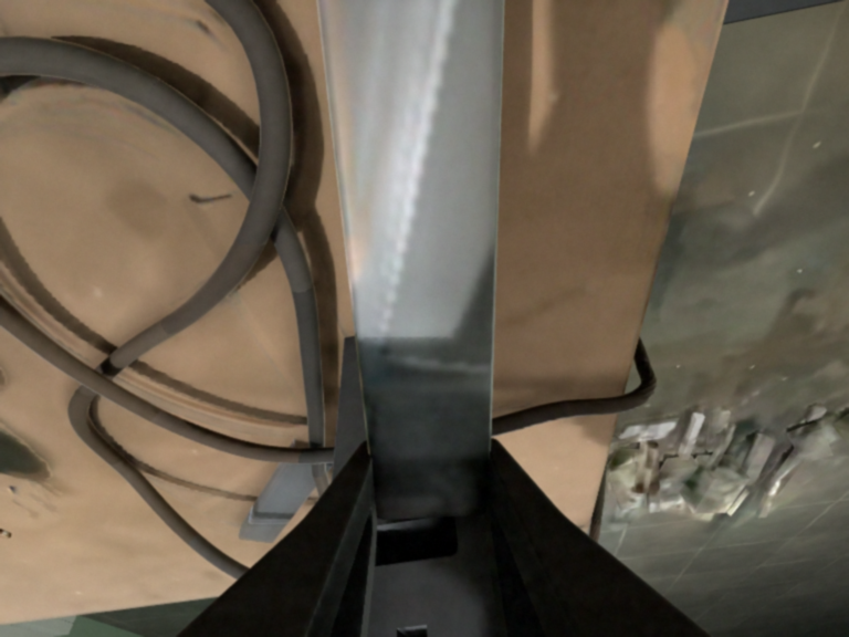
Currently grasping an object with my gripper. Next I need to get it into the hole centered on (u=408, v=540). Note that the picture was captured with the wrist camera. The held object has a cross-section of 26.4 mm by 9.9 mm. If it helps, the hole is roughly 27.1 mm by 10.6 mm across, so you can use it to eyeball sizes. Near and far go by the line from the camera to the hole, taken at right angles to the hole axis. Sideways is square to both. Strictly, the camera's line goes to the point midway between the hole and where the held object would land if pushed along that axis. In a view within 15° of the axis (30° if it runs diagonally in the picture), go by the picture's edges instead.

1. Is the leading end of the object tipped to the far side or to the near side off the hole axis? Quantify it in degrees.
14 deg to the near side

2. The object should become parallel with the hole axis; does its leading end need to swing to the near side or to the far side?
Far side

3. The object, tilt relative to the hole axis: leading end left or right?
Left

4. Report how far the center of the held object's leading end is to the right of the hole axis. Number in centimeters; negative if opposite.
1.00

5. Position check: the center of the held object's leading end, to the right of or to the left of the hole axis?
Right
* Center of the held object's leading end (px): (431, 500)
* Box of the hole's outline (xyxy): [360, 513, 459, 568]
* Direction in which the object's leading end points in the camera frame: [0.04, 0.91, 0.41]
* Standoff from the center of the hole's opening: 2.31 cm
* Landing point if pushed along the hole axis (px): (448, 534)
